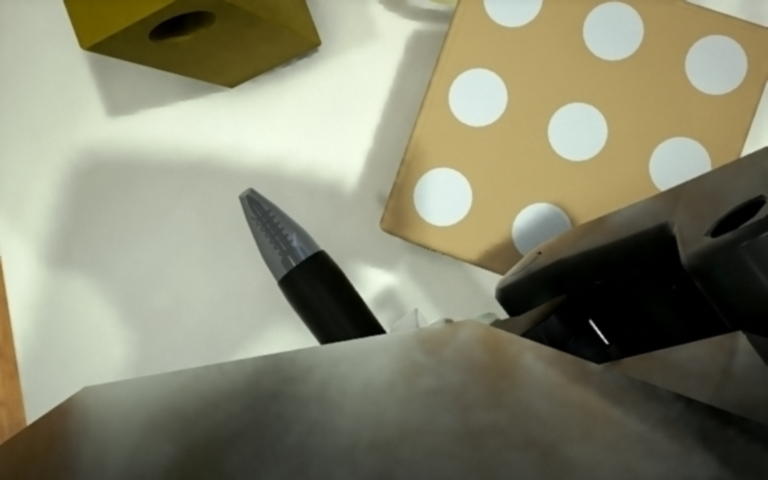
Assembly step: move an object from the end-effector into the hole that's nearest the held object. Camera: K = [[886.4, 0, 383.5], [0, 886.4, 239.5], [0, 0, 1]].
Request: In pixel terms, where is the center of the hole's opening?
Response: (182, 27)
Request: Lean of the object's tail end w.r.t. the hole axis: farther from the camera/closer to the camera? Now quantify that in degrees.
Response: 5.4 deg closer
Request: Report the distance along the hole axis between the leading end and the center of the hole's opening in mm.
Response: 34 mm
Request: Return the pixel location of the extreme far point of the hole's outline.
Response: (187, 39)
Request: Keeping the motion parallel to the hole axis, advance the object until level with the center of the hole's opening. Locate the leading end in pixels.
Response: (183, 28)
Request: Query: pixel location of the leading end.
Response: (245, 192)
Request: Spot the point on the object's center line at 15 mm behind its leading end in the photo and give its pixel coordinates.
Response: (292, 255)
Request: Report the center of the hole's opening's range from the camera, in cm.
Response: 17.9 cm
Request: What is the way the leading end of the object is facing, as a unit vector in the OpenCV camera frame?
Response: [-0.60, -0.79, 0.12]
